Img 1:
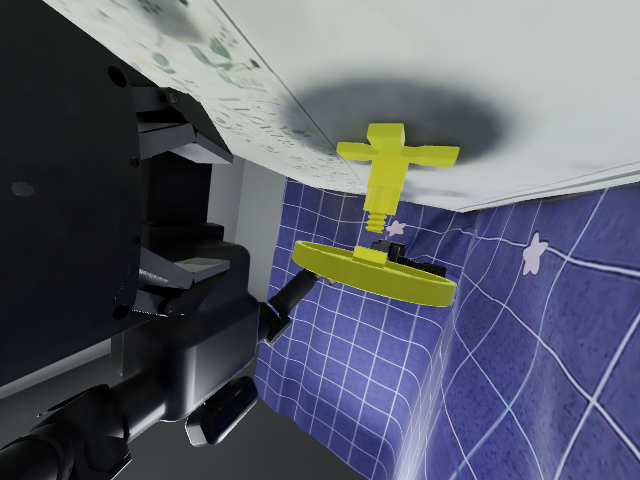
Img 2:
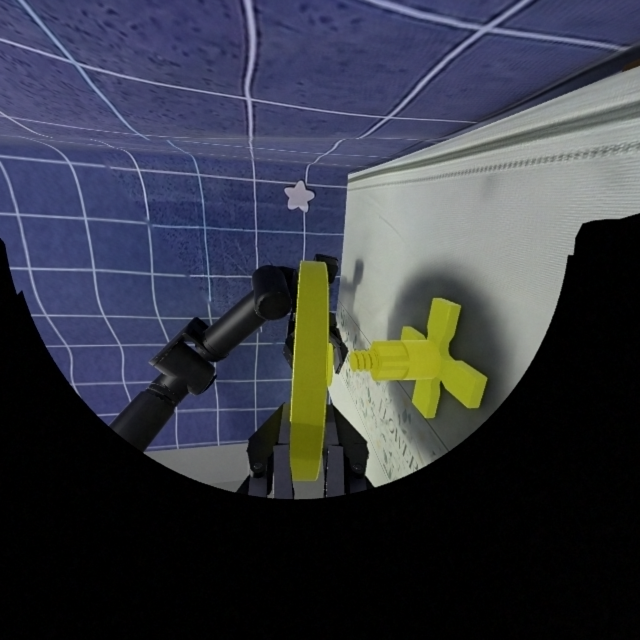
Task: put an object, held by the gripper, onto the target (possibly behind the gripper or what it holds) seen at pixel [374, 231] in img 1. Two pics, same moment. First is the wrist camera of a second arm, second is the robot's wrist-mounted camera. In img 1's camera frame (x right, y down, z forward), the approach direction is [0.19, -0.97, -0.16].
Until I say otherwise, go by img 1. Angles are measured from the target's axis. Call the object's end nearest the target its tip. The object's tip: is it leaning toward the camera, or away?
away
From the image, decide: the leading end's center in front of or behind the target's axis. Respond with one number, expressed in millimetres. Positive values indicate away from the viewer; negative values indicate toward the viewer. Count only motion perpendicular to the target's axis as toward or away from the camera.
5.7
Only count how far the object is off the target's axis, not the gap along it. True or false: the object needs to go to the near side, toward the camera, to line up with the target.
True
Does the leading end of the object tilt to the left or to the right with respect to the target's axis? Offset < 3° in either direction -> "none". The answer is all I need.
none
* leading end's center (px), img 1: (371, 249)
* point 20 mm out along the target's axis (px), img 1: (370, 246)
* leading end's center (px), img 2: (330, 364)
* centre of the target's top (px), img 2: (352, 361)
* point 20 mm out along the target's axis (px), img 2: (333, 361)
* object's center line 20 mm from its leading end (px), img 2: (310, 363)
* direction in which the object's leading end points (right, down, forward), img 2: [1.00, 0.05, 0.07]
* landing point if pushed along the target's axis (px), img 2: (354, 364)
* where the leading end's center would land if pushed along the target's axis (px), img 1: (375, 231)
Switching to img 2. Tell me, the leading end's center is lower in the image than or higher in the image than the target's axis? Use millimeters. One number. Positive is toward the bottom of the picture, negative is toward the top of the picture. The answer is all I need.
2.6
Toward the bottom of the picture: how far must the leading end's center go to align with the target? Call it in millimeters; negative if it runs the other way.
-2.6
